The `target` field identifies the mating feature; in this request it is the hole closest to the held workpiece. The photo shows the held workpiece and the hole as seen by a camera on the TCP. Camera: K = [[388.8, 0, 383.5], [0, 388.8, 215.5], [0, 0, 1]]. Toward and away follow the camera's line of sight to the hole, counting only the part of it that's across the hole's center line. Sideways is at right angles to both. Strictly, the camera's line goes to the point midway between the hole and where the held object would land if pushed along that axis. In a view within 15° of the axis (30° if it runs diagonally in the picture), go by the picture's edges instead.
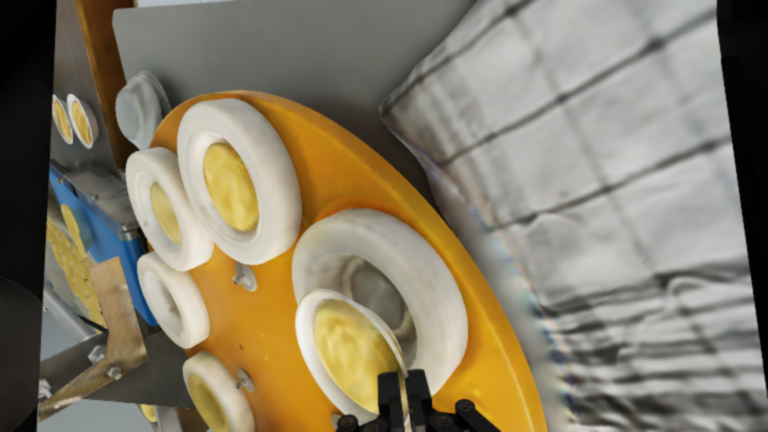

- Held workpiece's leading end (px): [367, 345]
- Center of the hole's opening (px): [359, 316]
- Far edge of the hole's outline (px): [331, 340]
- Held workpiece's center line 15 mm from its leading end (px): [346, 363]
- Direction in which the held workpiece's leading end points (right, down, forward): [0.63, -0.31, 0.71]
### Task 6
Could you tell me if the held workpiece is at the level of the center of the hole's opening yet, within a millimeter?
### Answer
No
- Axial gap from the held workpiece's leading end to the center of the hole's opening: 5.0 mm
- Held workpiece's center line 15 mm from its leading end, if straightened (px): [346, 363]
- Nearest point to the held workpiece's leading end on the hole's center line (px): [352, 321]
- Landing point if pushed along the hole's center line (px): [373, 340]
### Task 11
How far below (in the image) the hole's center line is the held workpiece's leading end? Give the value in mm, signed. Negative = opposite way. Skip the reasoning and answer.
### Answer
13.6
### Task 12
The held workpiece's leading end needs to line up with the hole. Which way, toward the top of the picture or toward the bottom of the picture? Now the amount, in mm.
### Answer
Up, 13.6 mm
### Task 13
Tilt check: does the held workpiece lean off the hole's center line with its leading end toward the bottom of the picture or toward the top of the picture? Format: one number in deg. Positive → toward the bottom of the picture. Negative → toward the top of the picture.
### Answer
1
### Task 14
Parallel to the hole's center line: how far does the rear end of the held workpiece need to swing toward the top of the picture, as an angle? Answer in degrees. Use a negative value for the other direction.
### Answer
-1
